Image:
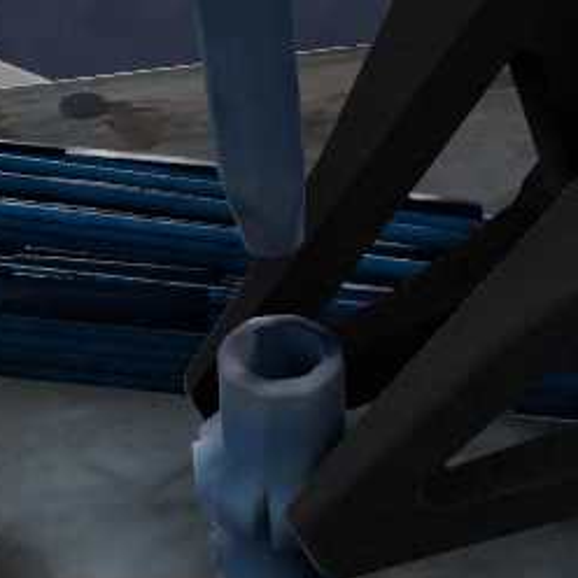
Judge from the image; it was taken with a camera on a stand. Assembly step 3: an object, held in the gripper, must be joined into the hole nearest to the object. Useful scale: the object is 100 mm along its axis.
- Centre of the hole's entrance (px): [280, 351]
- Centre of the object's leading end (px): [273, 239]
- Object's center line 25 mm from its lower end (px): [250, 27]
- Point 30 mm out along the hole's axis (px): [274, 122]
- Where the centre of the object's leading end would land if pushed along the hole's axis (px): [276, 351]

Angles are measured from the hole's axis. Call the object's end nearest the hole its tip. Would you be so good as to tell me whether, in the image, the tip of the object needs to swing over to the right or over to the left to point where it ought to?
It needs to swing 4° over to the left.
